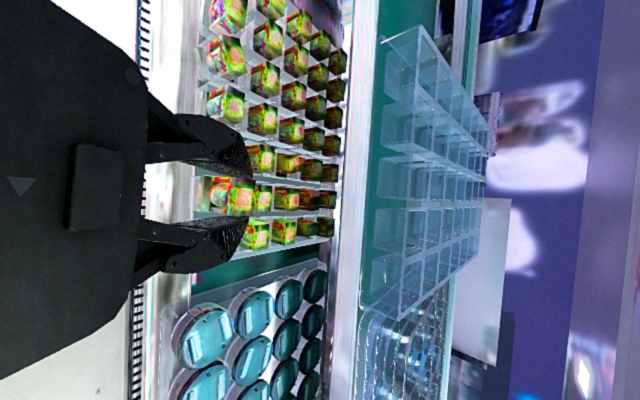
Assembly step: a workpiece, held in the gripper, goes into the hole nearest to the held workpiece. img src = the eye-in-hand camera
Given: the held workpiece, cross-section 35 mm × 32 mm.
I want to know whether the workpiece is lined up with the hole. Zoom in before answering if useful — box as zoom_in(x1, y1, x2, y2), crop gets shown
zoom_in(150, 140, 290, 280)
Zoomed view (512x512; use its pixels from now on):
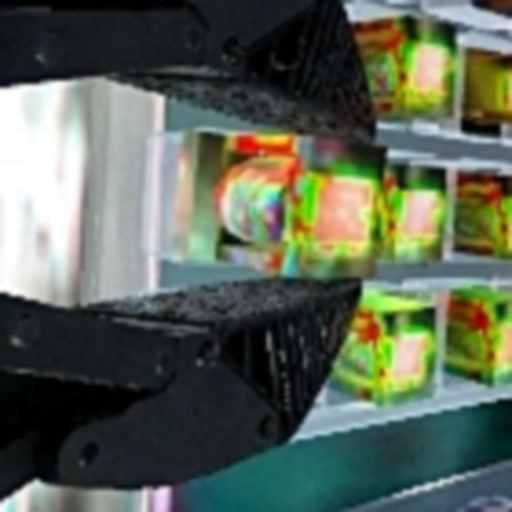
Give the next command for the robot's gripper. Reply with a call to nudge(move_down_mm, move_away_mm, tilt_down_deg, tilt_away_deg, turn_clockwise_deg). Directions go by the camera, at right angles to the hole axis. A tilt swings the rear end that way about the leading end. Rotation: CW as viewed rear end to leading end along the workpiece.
nudge(0.5, 14.9, 0, 0, -1)
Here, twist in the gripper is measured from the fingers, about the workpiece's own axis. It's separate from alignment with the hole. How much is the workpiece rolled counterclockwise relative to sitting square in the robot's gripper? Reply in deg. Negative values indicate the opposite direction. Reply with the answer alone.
0.3
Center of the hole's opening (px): (255, 201)
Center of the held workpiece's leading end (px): (236, 197)
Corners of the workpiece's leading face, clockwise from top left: (181, 142), (294, 156), (286, 246), (172, 243)
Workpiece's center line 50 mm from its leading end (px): (341, 209)
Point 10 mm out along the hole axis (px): (272, 203)
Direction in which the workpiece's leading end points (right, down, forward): [-0.78, -0.07, 0.62]
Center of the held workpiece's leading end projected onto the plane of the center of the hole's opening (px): (205, 194)
